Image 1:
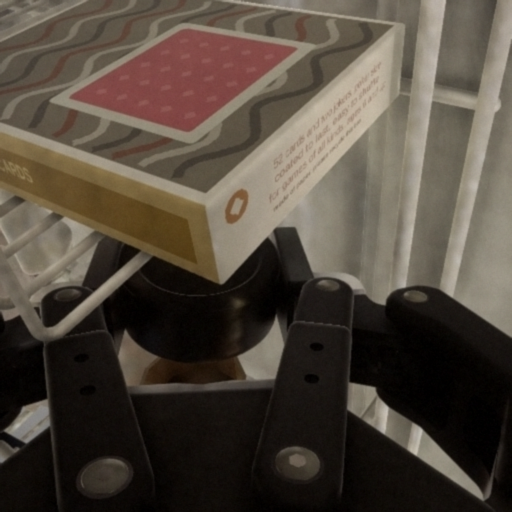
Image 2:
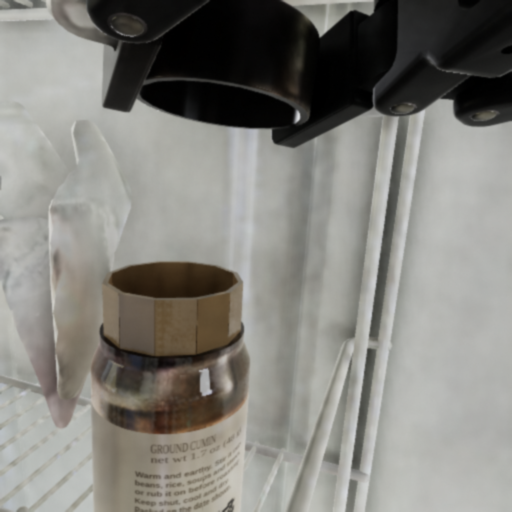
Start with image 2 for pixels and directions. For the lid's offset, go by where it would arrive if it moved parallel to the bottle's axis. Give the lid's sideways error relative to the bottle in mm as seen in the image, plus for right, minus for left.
+11.0 mm
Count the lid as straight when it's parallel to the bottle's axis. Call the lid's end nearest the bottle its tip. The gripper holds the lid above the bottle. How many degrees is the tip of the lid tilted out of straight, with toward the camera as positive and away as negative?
+8°
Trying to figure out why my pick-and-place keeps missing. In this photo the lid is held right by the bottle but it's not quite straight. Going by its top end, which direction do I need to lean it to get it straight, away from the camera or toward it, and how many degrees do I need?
Toward the camera, 8°
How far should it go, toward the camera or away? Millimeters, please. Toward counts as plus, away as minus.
-3.9 mm
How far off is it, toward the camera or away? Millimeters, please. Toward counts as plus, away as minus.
+3.9 mm
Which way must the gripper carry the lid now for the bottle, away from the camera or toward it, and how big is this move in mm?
Away from the camera, 3.9 mm.
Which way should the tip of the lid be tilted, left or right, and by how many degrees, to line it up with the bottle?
Right, 5 degrees
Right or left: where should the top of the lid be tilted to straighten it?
left
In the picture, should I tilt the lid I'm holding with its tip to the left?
No
